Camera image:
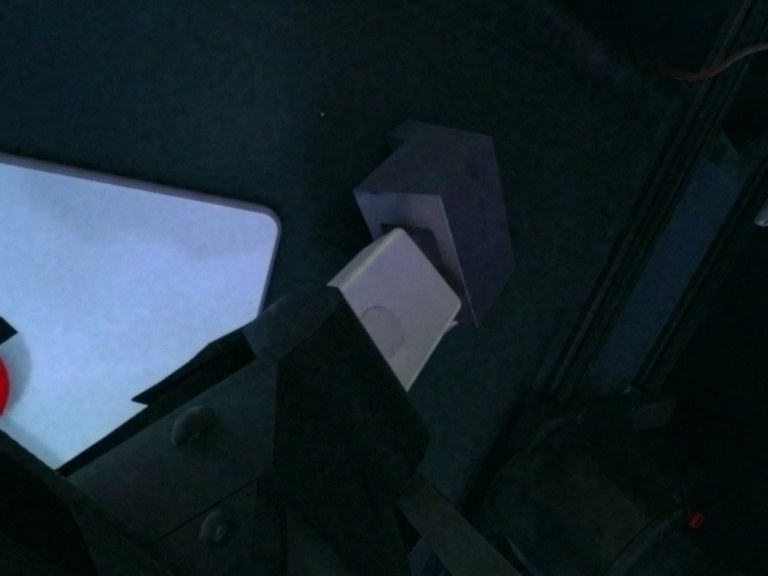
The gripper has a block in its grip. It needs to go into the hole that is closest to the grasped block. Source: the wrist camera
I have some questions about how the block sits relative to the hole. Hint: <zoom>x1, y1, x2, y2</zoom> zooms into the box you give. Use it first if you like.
<zoom>310, 170, 520, 380</zoom>
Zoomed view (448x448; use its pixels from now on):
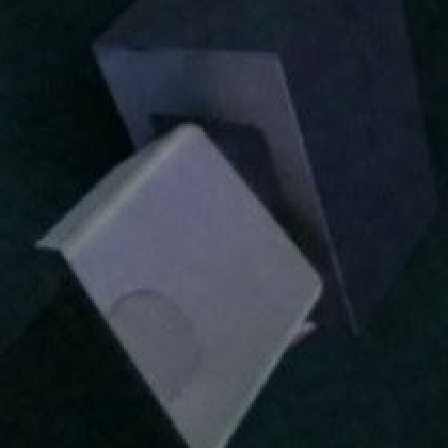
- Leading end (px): (223, 221)
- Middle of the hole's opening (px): (232, 205)
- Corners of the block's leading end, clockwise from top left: (122, 164), (199, 114), (330, 282), (243, 311)
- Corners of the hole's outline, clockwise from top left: (146, 111), (261, 125), (314, 294), (210, 268)
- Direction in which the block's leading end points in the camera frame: [0.53, -0.59, 0.60]
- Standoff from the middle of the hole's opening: 0.4 cm
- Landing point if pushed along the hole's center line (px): (235, 205)

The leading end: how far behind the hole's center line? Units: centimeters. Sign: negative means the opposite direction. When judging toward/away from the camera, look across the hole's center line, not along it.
0.0

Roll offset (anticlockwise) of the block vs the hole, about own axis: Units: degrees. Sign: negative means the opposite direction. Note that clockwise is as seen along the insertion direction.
29

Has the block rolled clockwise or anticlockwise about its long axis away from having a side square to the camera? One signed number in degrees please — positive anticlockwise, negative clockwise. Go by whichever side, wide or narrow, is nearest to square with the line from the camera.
-17

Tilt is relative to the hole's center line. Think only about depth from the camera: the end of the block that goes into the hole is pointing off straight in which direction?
Away from the camera

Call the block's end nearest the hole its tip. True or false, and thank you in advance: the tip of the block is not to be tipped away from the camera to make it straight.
True
